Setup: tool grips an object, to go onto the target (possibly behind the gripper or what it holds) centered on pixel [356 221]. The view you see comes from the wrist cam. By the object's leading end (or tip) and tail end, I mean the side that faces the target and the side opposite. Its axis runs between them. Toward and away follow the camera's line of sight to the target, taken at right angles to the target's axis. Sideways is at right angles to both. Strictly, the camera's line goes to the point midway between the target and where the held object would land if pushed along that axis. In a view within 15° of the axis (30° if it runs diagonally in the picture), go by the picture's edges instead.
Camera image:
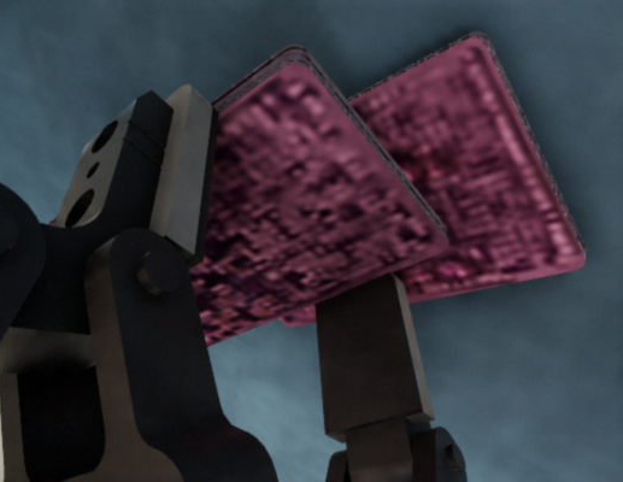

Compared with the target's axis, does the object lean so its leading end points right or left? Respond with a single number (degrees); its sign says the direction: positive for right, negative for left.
-27
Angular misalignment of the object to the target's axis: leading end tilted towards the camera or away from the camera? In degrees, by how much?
towards, 1°
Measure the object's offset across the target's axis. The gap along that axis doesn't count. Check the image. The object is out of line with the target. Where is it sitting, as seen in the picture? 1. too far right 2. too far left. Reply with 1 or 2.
2
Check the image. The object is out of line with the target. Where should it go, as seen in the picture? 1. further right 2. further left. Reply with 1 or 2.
1
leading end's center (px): [217, 240]
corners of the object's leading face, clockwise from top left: [10, 250], [297, 36], [447, 228], [176, 344]
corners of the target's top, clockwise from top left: [186, 187], [480, 30], [590, 268], [285, 329]
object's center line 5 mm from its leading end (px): [216, 256]
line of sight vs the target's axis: 36°
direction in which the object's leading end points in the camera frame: [0.04, -0.75, 0.65]
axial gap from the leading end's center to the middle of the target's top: 29.0 mm
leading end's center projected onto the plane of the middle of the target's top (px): [266, 185]
